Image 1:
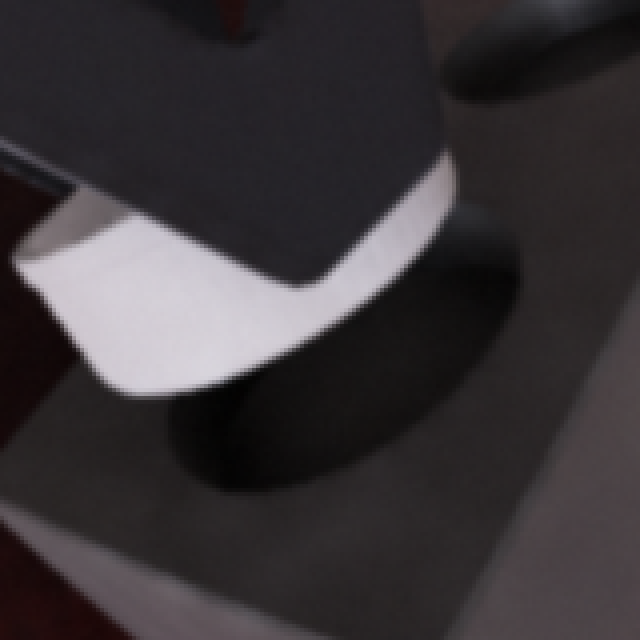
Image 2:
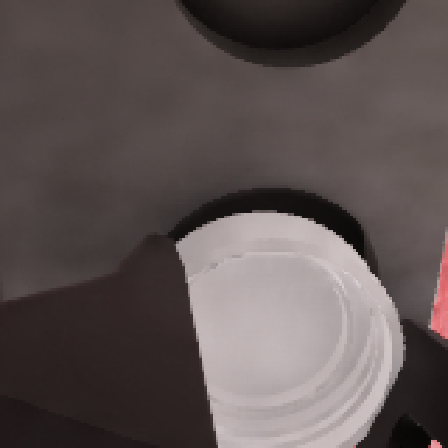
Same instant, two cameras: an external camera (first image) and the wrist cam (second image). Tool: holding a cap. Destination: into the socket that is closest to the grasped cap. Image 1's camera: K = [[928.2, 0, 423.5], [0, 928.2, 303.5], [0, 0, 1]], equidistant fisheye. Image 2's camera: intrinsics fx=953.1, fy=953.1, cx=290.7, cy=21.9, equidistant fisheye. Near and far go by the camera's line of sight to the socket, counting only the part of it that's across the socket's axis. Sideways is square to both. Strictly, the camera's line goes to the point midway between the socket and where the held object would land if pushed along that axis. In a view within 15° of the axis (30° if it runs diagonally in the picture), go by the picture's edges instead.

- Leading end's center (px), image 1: (280, 278)
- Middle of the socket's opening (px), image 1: (332, 330)
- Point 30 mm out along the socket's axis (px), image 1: (130, 35)
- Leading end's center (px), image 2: (258, 320)
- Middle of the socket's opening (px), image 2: (262, 294)
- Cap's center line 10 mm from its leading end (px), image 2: (265, 352)
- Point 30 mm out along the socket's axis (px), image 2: (303, 425)
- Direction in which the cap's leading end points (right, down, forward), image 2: [-0.12, -0.13, 0.98]
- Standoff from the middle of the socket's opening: 6.2 mm
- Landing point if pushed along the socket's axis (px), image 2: (252, 296)
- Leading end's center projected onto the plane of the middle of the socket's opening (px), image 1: (318, 331)

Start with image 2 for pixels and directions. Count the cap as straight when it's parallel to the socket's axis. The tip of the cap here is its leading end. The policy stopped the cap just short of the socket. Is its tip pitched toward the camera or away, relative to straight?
Its tip is pitched away from the camera.

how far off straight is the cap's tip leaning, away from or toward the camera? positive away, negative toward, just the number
+9°

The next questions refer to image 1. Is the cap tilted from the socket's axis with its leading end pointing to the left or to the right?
Left

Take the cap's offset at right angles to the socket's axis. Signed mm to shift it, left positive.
-1.1 mm

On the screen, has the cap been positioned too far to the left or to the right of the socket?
It has been positioned too far to the left.
